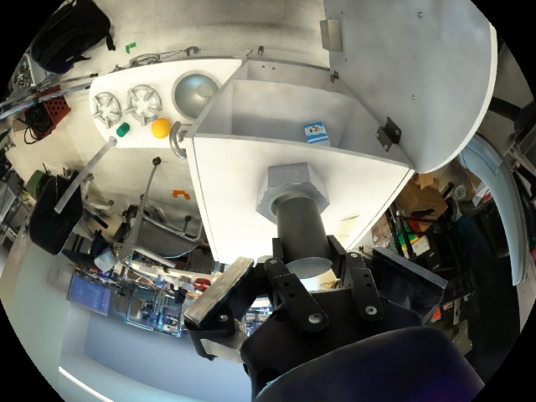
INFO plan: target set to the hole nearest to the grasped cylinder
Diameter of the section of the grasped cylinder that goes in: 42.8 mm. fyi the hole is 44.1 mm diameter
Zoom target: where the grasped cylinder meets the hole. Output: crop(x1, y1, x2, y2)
crop(260, 170, 400, 310)
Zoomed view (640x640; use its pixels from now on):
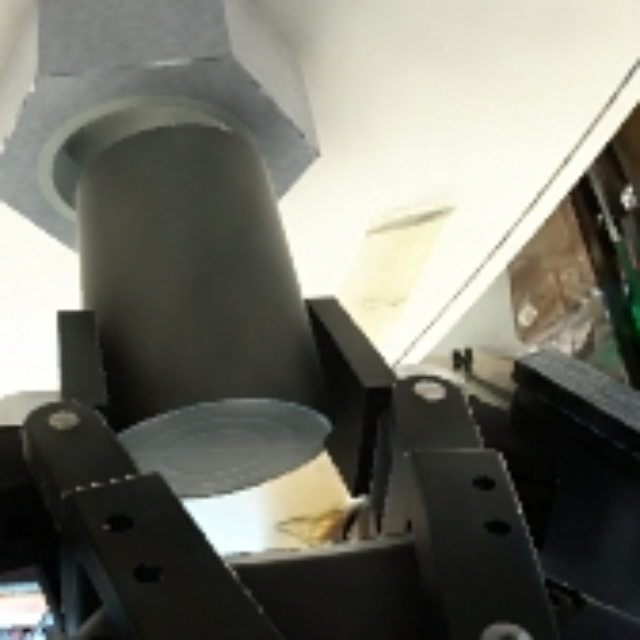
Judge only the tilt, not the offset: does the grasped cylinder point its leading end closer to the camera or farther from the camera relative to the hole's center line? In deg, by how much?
2° farther
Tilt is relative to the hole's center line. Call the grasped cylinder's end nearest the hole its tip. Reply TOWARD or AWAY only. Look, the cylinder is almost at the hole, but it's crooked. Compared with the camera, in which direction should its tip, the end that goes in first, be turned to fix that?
TOWARD
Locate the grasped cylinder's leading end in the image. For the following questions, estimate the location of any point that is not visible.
[171, 189]
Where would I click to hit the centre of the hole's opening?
[149, 173]
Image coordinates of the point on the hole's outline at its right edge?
[247, 166]
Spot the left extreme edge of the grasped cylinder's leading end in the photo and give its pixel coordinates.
[75, 202]
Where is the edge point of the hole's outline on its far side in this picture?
[154, 230]
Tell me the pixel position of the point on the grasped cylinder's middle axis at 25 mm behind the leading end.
[188, 285]
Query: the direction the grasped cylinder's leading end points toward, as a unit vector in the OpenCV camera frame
[-0.04, -0.72, 0.69]
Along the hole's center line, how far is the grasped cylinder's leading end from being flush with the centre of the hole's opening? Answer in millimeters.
6.8 mm
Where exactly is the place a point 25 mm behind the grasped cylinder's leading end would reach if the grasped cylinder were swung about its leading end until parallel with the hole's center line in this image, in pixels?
[179, 288]
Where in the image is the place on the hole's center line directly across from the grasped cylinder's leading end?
[151, 197]
